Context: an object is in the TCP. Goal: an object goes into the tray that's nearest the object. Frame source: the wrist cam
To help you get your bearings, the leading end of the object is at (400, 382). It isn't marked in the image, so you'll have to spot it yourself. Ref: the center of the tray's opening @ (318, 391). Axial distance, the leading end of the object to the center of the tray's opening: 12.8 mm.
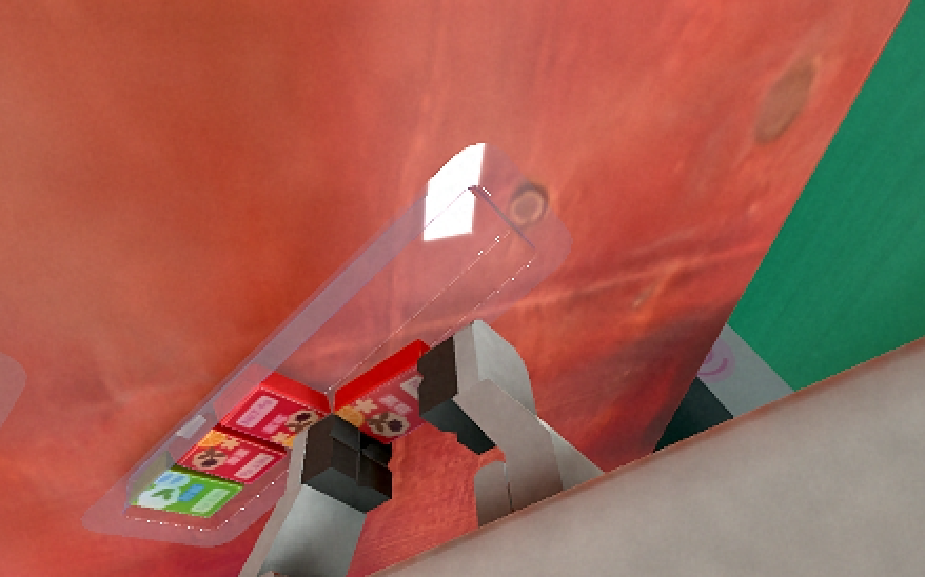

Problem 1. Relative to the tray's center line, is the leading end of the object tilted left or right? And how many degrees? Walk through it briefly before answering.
Leading end at (400, 382)
10 mm back along its center line: (400, 418)
If it were straight, that would be at (415, 417)
The difference has a component of 14.5 px left
At about 4.74 px/mm, that's 14.5 / 4.74 = 3.1 mm
Its rear end leans asin(3.1 / 10) = 18° that way, so its leading end points right
Answer: 18° right
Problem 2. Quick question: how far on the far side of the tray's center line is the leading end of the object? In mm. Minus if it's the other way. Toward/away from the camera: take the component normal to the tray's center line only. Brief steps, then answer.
Leading end at (400, 382), tray at (318, 391)
Gap along the axis ≈ 12.8 mm
Pushed straight in, it lands at (383, 343)
Its miss has a component of 23.6 px closer to the camera
Scale that way ≈ 2.7 px/mm
Offset = 23.6 / 2.7 = 8.7 mm
Answer: -8.7
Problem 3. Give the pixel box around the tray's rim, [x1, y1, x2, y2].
[119, 183, 540, 531]
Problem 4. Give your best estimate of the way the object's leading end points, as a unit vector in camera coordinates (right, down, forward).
[-0.02, -0.70, 0.72]
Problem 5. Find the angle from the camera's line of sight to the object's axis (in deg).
49
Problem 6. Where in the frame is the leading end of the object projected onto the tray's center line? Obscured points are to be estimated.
(331, 432)
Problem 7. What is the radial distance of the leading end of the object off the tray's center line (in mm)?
20.4
